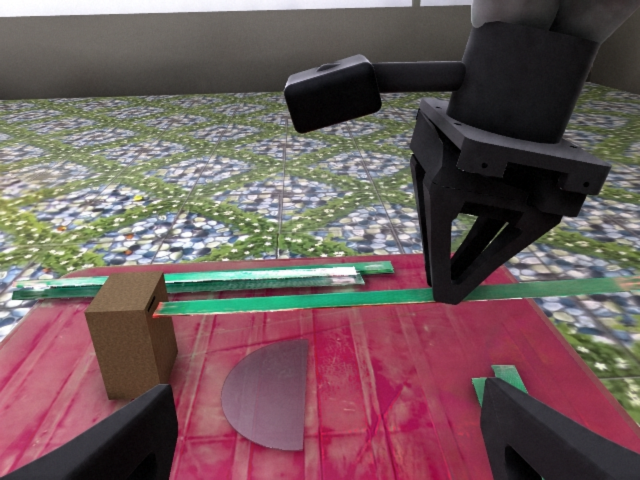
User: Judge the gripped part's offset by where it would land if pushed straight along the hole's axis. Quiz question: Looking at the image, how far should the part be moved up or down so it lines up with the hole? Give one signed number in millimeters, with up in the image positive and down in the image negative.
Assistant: +3.9 mm

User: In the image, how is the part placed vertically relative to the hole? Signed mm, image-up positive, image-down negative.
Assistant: -3.9 mm

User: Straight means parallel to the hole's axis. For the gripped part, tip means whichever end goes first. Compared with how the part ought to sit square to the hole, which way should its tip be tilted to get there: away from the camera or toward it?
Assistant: Toward it
